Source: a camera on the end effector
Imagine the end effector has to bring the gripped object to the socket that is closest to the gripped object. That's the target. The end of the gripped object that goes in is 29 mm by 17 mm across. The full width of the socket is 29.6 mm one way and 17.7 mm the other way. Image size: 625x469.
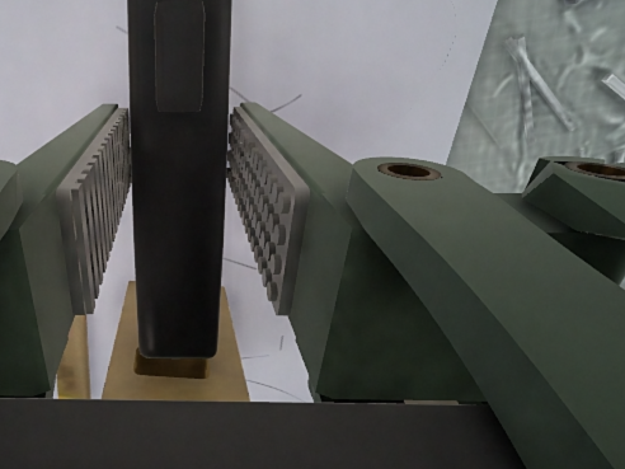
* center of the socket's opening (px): [171, 361]
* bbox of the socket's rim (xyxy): [132, 345, 210, 379]
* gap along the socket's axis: 9.5 mm
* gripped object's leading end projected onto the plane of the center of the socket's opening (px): [176, 364]
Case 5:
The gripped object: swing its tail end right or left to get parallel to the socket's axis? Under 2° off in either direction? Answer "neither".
right
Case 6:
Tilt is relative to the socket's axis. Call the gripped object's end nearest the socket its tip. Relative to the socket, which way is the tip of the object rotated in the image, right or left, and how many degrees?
Right, 4 degrees
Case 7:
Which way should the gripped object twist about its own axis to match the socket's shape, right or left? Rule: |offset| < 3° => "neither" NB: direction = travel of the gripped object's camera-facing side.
neither
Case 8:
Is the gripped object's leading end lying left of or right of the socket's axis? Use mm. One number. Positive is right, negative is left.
1.9
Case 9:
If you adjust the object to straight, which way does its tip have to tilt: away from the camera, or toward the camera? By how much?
Toward the camera, 5 degrees
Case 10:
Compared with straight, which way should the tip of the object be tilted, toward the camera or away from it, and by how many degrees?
Toward the camera, 5°
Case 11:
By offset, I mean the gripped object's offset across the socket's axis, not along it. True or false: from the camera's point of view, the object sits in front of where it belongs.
True
